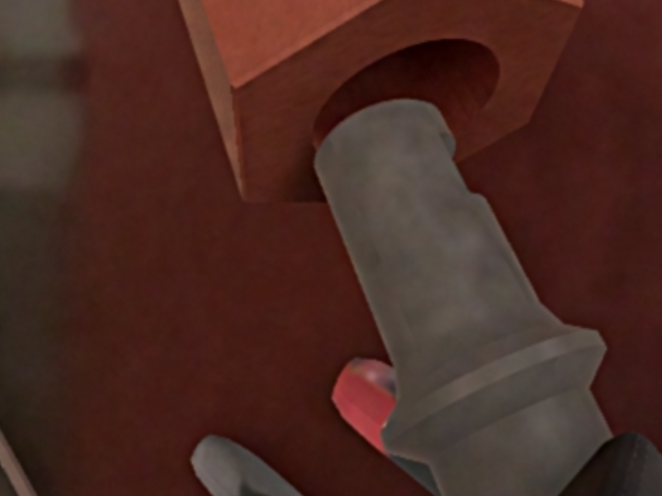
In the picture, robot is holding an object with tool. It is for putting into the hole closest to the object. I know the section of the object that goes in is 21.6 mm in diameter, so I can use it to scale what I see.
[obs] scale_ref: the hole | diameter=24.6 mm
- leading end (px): (376, 137)
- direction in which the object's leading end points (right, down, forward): [-0.38, -0.79, 0.49]
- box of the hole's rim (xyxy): [312, 38, 499, 166]

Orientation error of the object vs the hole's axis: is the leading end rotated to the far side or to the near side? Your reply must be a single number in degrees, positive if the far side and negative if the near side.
0

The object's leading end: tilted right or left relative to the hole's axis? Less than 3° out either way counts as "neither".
neither
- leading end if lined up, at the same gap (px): (414, 121)
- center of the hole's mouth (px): (408, 108)
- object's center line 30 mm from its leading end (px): (486, 376)
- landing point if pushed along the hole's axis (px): (370, 124)
